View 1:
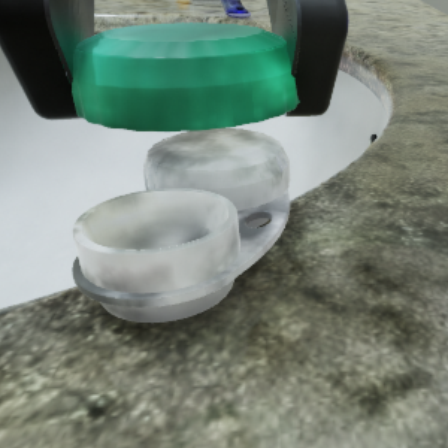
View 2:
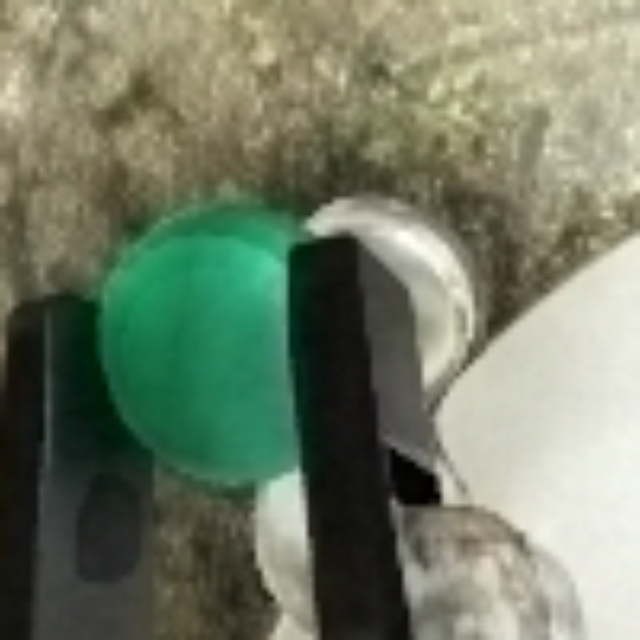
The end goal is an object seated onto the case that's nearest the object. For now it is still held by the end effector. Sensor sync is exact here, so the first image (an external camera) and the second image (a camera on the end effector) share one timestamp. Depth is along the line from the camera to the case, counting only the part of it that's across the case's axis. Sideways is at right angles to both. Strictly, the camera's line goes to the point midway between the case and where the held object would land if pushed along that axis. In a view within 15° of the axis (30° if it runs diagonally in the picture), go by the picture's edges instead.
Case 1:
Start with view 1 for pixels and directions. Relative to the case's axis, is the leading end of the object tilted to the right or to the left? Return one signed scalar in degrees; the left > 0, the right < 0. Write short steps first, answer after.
Leading end at (194, 103)
10 mm back along its center line: (185, 33)
If it were straight, that would be at (186, 33)
The difference has a component of 1.2 px to the left
At about 7.36 px/mm, that's 1.2 / 7.36 = 0.2 mm
Its tail end leans asin(0.2 / 10) = 1° that way, so its leading end points to the right
Answer: -1
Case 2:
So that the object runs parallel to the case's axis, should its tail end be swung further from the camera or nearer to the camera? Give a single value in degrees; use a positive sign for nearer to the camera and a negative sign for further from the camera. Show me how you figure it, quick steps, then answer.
Leading end at (194, 103)
10 mm back along its center line: (185, 33)
If it were straight, that would be at (186, 33)
The difference has a component of 0.3 px further from the camera
At about 1.16 px/mm, that's 0.3 / 1.16 = 0.3 mm
Its tail end leans asin(0.3 / 10) = 2° that way, so its leading end points nearer to the camera
Answer: 2
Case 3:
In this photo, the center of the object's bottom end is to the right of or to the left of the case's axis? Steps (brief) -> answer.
Leading end at (194, 103), case at (158, 216)
Gap along the axis ≈ 21.8 mm
Pushed straight on, it lands at (209, 232)
Its miss has a component of 48.5 px to the right
Scale that way ≈ 6.17 px/mm
Offset = 48.5 / 6.17 = 7.9 mm
Answer: right
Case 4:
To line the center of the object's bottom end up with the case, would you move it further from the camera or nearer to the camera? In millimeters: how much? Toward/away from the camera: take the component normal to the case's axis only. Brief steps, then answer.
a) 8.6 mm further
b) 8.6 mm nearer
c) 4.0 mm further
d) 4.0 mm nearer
View 1: leading end at (194, 103), case at (158, 216)
View 2: leading end at (240, 330), case at (366, 319)
Let g be the gap along the axis, d the offset away from view 1's camera, and s the offset to the right in view 1
s ≈ 7.9 mm
In view 1 it looks 16.2 mm out along the axis: 0.91 g + 0.41 d - 0.02 s = 16.2
In view 2 it looks -11.6 mm across the axis (right is positive): 0.79 d - 0.61 s = -11.6
Solving: g = 21.8 mm, d = -8.6 mm
Answer: a
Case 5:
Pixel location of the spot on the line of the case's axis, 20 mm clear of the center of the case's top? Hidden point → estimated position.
(140, 103)
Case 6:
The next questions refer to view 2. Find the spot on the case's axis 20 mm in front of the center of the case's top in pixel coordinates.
(329, 377)
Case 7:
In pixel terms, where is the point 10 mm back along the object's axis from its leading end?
(213, 364)
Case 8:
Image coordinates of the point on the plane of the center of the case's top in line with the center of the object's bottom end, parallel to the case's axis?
(291, 275)
